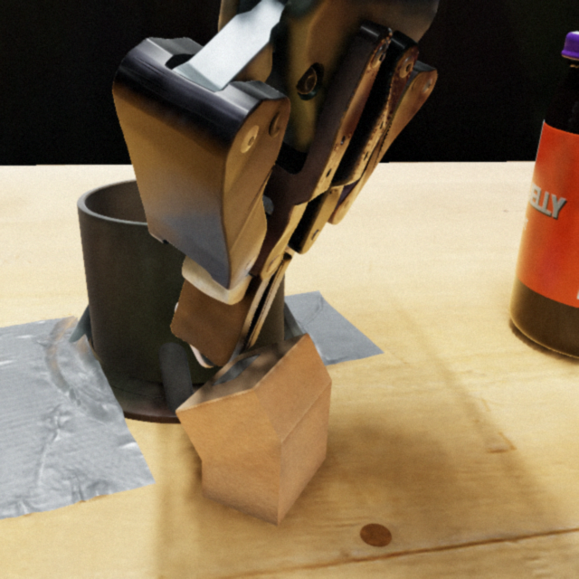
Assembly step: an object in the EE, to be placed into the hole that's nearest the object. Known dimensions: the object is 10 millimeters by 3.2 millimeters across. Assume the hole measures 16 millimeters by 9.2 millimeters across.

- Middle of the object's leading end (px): (216, 364)
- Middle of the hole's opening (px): (236, 369)
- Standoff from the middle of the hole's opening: 1.9 mm
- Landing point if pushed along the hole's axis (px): (218, 369)
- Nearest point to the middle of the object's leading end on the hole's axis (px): (233, 364)
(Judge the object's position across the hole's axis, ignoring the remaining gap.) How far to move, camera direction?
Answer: 11.5 mm toward the camera.
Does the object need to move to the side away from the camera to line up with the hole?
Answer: No
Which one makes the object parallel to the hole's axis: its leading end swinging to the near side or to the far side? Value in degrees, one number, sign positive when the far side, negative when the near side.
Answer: 3
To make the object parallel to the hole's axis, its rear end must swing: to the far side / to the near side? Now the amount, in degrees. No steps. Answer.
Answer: Near side, 3°
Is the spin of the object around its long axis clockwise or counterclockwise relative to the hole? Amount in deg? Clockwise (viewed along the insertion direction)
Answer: Clockwise, 13°
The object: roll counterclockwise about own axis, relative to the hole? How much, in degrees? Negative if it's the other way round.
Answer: -13
